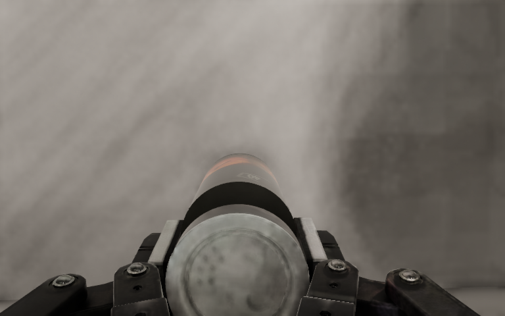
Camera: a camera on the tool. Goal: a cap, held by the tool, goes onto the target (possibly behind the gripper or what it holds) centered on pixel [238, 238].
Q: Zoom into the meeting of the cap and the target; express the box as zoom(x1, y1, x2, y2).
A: zoom(120, 86, 350, 316)
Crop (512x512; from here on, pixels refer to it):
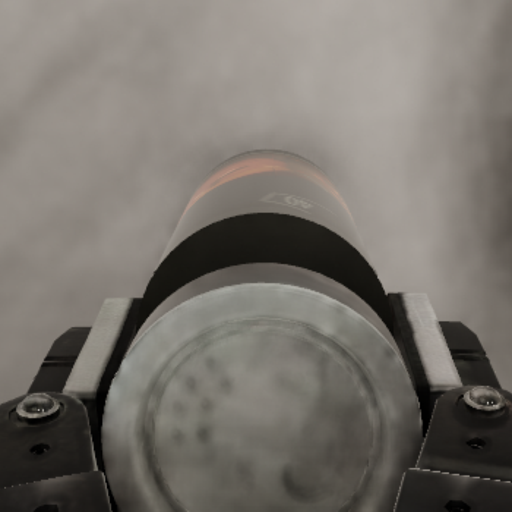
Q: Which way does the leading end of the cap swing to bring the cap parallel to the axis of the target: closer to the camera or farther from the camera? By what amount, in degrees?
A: closer, 1°
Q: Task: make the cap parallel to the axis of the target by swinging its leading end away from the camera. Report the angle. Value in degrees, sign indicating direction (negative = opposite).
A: -1
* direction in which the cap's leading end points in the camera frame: [-0.01, -0.12, 0.99]
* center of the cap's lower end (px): (264, 406)
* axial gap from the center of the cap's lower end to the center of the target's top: 1.8 cm
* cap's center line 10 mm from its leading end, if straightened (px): (263, 436)
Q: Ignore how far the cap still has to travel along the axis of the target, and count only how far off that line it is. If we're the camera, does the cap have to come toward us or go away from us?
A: toward us
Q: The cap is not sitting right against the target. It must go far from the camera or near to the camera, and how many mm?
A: Near to the camera, by 3 mm.
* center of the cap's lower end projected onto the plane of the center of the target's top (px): (265, 360)
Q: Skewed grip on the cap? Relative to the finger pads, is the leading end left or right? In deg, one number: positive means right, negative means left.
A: 0
